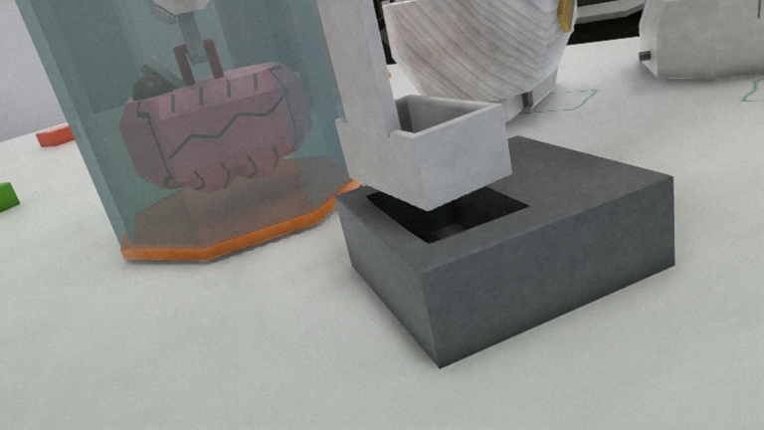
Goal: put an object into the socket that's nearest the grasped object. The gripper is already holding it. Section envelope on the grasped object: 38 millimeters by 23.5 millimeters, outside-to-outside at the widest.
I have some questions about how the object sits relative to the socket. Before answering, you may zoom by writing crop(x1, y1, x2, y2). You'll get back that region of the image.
crop(300, 0, 650, 350)
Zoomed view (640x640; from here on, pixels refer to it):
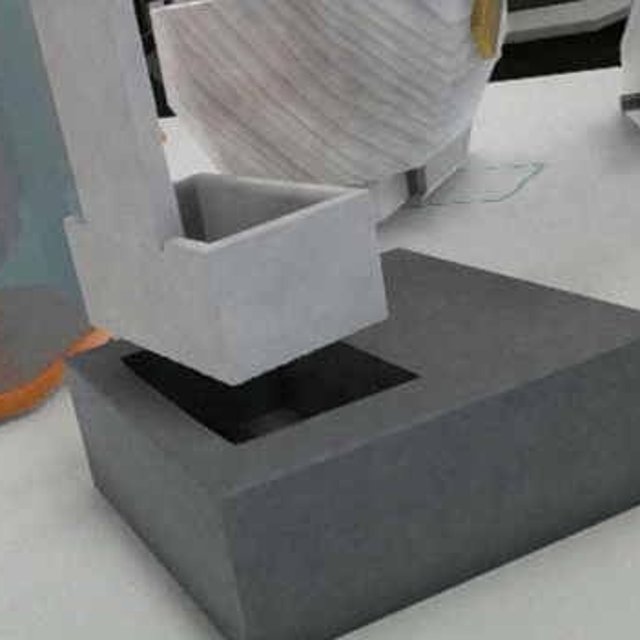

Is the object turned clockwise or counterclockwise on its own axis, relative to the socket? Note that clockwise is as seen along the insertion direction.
counterclockwise

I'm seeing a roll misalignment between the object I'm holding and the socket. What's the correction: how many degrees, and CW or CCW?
7° CW

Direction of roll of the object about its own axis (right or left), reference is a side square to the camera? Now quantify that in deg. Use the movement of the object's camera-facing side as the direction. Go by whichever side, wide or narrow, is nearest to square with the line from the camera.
29° right

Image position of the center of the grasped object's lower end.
(226, 322)

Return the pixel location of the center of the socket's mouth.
(252, 367)

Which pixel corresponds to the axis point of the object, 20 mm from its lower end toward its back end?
(195, 174)

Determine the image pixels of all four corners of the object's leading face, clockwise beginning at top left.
(90, 325), (222, 274), (390, 318), (232, 387)

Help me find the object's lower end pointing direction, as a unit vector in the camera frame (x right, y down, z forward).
[0.22, 0.90, 0.38]

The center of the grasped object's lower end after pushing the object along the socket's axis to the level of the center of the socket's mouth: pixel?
(236, 370)

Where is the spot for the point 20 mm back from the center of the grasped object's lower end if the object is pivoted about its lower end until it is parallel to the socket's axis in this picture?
(198, 173)
